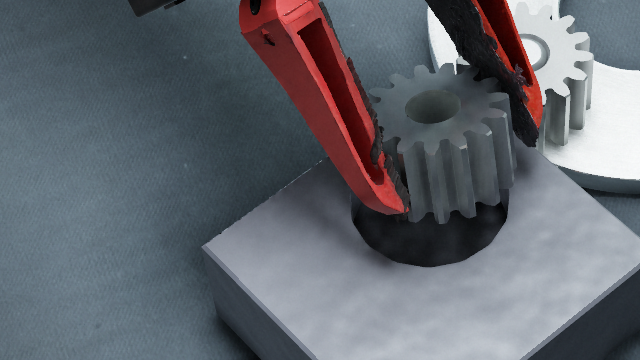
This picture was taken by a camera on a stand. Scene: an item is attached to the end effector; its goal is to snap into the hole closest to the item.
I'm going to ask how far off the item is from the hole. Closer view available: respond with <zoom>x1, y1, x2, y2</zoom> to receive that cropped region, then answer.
<zoom>260, 10, 570, 320</zoom>
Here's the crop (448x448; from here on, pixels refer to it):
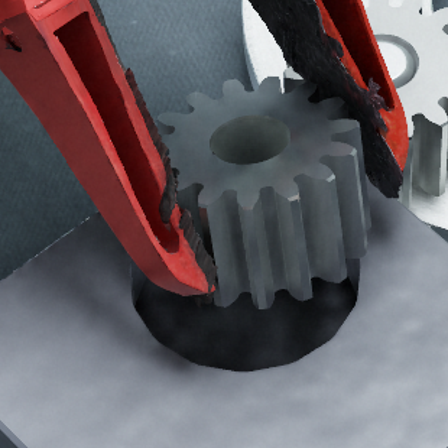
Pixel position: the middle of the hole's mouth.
x=244, y=274
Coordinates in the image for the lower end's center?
x=264, y=241
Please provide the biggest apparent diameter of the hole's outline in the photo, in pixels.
230 px
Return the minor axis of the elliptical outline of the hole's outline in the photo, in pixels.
189 px
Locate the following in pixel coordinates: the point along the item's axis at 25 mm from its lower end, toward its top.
x=250, y=140
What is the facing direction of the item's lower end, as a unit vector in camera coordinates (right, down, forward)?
[0.16, 0.77, 0.62]
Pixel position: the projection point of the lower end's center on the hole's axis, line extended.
x=243, y=250
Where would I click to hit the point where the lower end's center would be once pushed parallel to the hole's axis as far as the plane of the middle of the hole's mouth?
x=265, y=264
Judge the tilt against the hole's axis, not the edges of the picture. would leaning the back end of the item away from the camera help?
no
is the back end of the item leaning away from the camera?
yes
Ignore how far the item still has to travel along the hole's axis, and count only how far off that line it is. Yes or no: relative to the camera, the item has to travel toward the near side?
Yes
